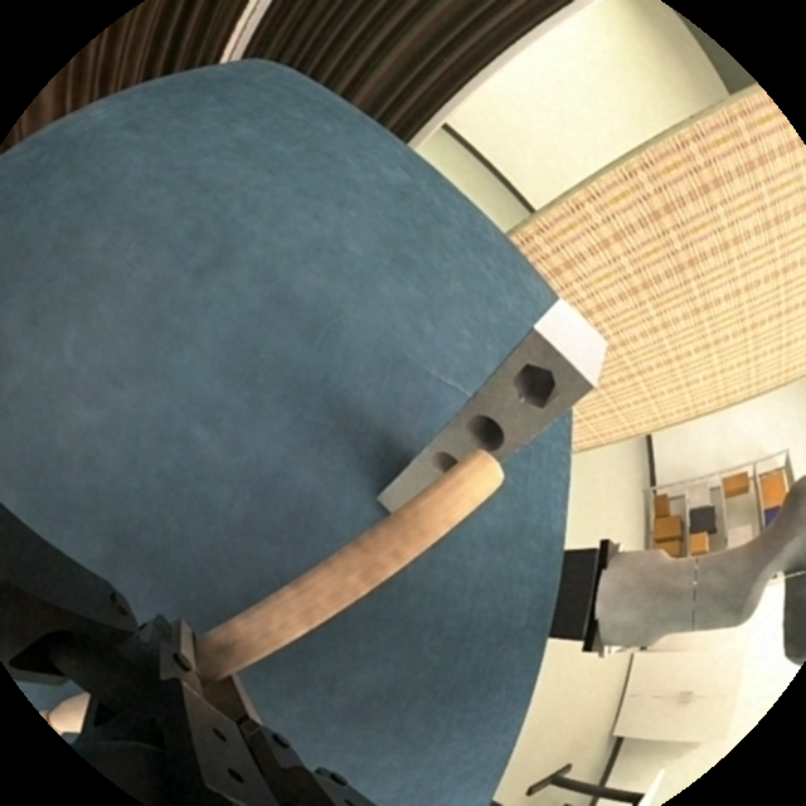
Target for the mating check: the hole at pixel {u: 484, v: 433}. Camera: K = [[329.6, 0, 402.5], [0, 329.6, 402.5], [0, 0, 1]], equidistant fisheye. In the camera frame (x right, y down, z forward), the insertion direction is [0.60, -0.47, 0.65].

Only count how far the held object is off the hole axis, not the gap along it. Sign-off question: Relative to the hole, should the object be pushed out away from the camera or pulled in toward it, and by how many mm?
Out away from the camera, 9.9 mm

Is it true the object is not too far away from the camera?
Yes

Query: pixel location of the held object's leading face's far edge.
[485, 472]

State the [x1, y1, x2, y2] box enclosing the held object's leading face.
[475, 447, 505, 481]

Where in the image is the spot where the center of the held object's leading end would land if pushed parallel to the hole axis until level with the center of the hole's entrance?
[513, 431]

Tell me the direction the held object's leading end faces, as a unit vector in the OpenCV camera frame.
[0.78, -0.52, 0.34]

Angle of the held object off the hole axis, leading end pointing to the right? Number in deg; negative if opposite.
11.7

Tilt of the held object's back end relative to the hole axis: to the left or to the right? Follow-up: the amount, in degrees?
Left, 11.7 degrees

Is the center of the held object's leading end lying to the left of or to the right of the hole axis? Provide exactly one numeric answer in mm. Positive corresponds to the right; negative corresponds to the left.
8.4

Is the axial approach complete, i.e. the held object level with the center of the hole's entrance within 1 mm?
No

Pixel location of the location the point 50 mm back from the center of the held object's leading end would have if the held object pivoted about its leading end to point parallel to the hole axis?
[397, 583]

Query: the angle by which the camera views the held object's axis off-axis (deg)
64.4 degrees

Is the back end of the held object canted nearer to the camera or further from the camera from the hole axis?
Further

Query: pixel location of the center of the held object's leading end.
[490, 464]

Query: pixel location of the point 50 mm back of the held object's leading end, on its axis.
[366, 562]
